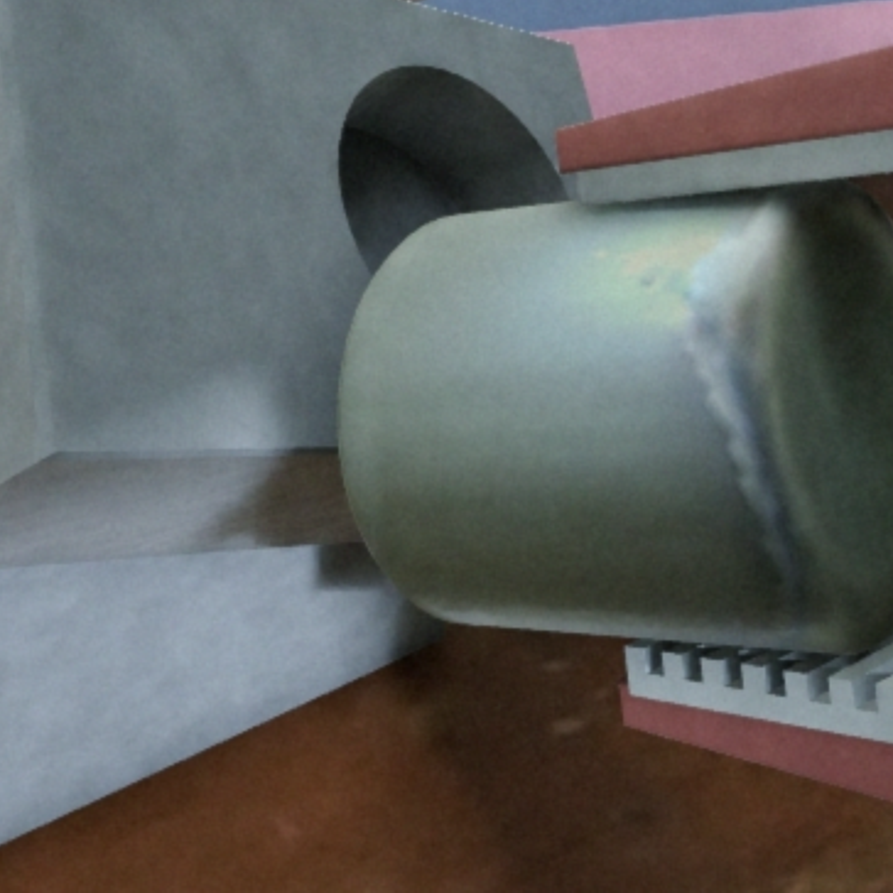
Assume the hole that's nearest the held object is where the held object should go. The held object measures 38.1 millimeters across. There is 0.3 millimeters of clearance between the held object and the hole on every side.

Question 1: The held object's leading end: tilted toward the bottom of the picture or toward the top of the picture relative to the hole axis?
Up
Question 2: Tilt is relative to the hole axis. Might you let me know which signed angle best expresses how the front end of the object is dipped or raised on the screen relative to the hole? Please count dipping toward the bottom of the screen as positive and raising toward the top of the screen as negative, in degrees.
-18°
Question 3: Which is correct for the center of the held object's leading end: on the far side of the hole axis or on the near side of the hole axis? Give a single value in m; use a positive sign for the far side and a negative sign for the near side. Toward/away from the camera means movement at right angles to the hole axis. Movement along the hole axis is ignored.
-0.0280
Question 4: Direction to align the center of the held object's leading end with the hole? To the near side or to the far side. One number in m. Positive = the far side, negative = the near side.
0.0280
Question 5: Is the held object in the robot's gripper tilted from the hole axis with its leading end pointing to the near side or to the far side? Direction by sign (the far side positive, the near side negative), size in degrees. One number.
0
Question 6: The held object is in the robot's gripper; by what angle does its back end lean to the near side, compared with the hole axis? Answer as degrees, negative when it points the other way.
0
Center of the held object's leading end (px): [465, 414]
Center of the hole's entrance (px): [469, 214]
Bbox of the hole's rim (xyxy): [338, 65, 586, 374]
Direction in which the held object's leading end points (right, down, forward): [-0.80, 0.13, 0.59]
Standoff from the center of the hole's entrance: 0.0111 m
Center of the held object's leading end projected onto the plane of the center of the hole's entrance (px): [391, 448]
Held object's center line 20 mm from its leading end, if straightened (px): [616, 344]
